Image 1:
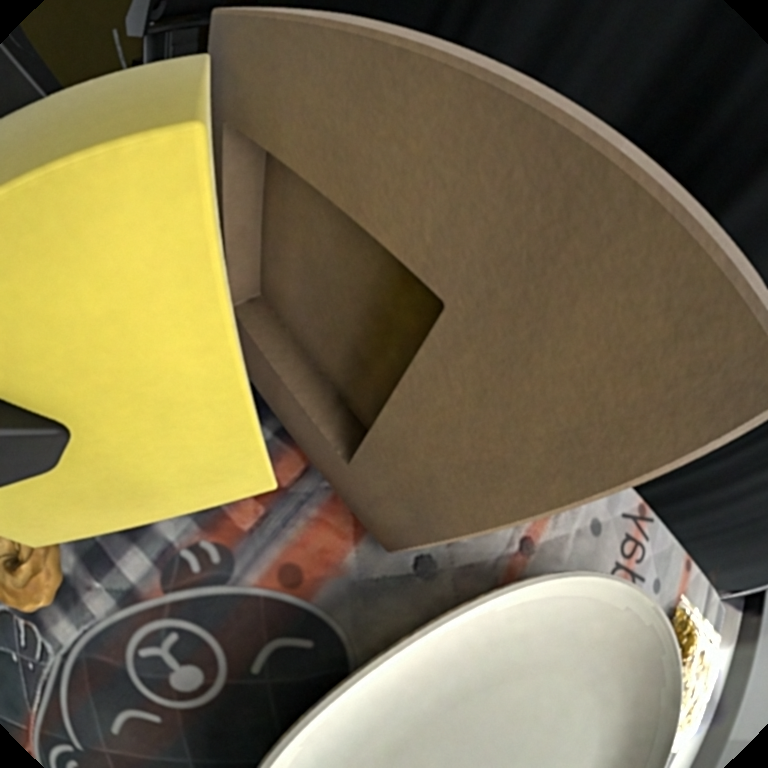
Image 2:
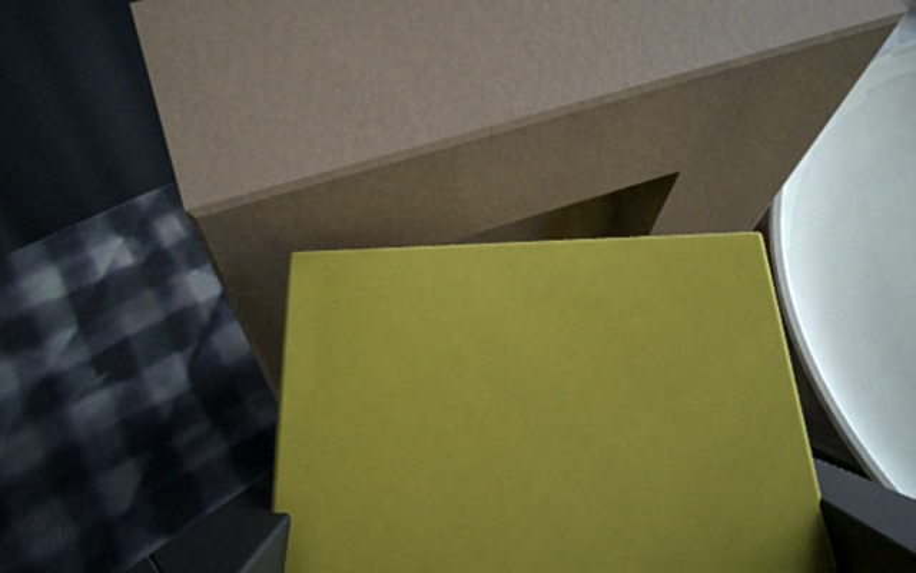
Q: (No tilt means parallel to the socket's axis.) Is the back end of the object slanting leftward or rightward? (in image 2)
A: It slants leftward.

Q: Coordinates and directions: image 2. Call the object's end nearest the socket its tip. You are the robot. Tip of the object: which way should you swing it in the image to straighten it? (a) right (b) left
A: b

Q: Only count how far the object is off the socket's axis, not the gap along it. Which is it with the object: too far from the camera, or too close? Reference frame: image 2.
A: Too close to the camera, 17.4 mm.

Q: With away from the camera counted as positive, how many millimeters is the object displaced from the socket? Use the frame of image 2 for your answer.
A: -17.4 mm

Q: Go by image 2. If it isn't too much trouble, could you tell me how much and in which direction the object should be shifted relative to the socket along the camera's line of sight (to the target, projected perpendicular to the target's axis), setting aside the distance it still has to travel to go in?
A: 17.4 mm away from the camera

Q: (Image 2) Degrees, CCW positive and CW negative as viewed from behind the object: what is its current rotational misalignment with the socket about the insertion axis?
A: 5°

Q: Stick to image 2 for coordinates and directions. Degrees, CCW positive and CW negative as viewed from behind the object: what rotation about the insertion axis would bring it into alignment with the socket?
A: -5°
